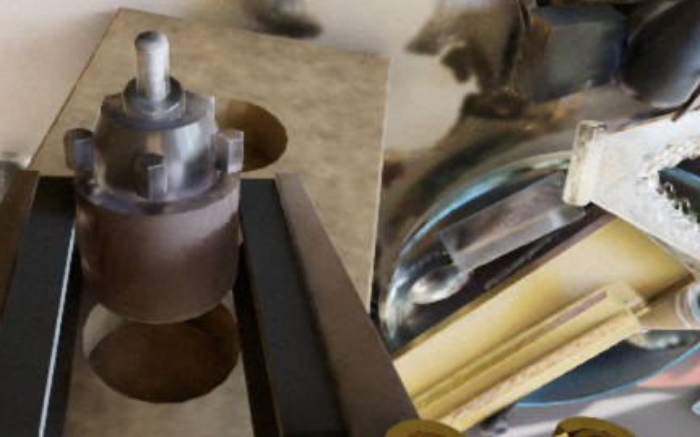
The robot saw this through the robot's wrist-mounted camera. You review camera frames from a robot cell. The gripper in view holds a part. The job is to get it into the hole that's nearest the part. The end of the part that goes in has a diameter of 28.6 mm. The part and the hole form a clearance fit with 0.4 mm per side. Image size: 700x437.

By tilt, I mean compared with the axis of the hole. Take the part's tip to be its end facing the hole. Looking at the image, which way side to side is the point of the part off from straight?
Right

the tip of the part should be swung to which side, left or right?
left

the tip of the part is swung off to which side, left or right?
right

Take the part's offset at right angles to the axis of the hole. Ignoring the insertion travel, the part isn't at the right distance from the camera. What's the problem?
It's too far from the camera.

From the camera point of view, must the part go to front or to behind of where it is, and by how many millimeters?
To front, 8.9 mm

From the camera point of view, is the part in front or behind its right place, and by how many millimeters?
Behind, 8.9 mm

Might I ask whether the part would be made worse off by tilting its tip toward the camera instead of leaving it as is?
Yes

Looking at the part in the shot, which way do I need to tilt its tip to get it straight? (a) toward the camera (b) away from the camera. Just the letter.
b

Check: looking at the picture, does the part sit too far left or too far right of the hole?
Too far left

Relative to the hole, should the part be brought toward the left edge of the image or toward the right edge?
It should be brought toward the right edge.
